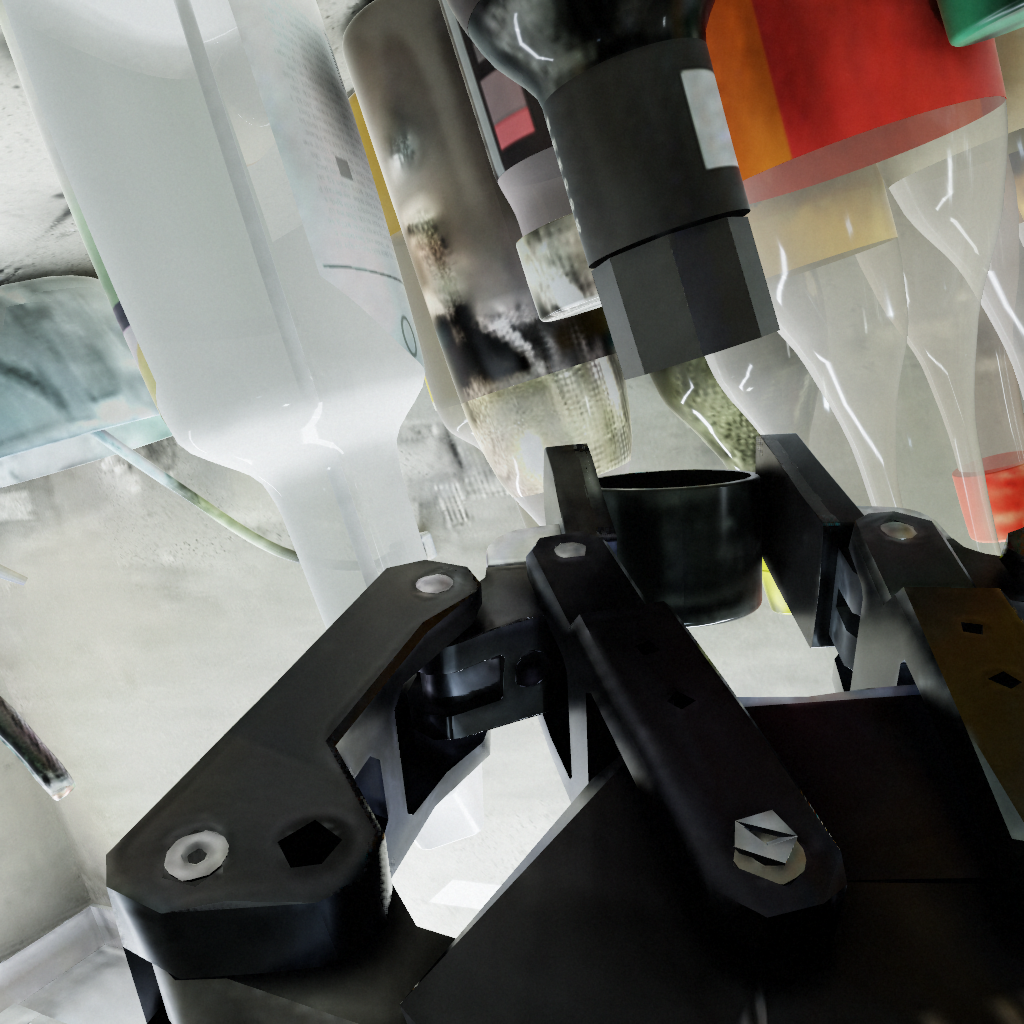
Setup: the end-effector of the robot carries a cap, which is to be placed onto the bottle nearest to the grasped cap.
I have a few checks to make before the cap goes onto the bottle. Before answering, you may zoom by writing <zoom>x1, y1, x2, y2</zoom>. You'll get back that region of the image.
<zoom>360, 140, 870, 650</zoom>
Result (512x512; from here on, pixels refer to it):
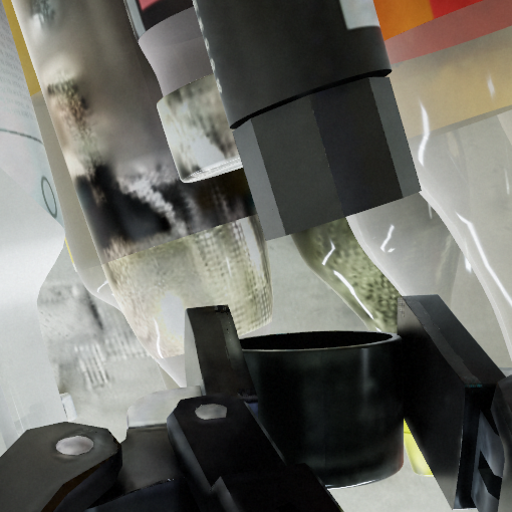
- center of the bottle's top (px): [342, 216]
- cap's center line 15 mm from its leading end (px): [311, 420]
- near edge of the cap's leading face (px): [308, 350]
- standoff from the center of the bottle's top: 19.1 mm
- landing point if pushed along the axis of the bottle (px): [276, 237]
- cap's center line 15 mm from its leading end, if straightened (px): [331, 416]
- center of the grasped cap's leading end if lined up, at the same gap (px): [372, 317]
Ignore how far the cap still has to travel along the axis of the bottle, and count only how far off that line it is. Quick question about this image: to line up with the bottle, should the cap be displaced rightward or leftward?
It should be displaced rightward.
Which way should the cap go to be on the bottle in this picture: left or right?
right
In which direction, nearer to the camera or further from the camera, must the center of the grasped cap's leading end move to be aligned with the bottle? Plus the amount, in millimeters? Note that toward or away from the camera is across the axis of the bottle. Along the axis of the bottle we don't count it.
Can't tell exactly from this view: probably between 9.0 mm nearer and 11.0 mm further. I'd look again from closer, or from another side.
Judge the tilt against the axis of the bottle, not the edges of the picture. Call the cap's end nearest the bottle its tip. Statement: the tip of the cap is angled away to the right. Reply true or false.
true
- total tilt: 14 deg
